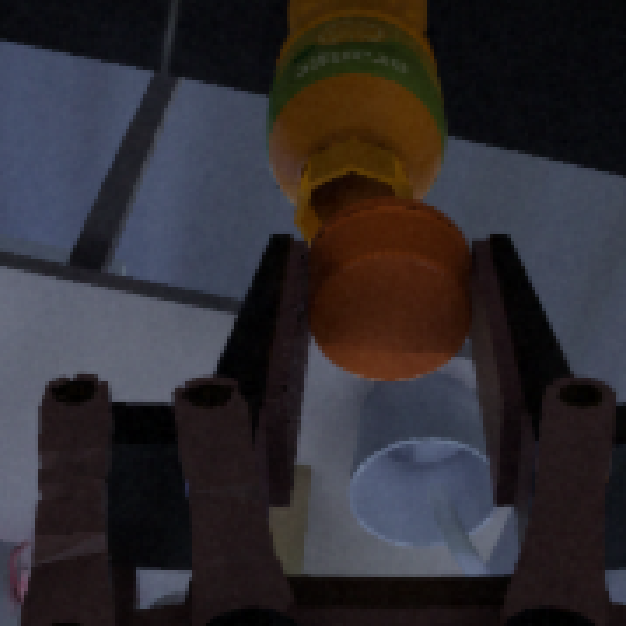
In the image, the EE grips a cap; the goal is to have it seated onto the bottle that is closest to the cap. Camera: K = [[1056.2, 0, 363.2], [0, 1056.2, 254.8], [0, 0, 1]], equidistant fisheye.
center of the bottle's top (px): (354, 219)
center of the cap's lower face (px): (389, 267)
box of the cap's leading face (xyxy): [306, 197, 471, 331]
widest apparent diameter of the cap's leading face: 165 px
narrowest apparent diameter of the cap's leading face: 134 px
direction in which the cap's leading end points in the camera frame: [0.00, -0.57, 0.82]
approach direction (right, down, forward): [0.00, -0.52, 0.85]
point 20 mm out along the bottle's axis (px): (353, 266)
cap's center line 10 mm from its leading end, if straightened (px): (390, 295)
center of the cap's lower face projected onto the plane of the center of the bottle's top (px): (386, 189)

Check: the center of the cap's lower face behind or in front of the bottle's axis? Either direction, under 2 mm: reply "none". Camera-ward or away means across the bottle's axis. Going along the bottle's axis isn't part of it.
in front

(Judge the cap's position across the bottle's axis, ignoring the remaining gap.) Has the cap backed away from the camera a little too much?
No

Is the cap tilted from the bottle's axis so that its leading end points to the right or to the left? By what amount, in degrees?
0 degrees
